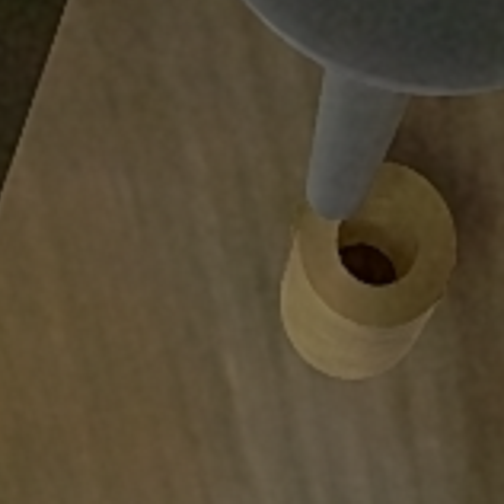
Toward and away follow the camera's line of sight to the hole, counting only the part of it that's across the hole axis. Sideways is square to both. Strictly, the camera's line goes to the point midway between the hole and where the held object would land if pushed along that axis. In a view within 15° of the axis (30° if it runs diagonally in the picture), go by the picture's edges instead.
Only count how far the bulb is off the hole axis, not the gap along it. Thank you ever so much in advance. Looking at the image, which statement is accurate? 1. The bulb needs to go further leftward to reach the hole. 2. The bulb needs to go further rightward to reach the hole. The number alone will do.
2

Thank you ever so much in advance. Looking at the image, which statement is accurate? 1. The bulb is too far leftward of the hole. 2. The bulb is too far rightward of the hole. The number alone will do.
1

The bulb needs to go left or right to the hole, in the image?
Right

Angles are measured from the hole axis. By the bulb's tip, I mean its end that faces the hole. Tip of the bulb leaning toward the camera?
Yes
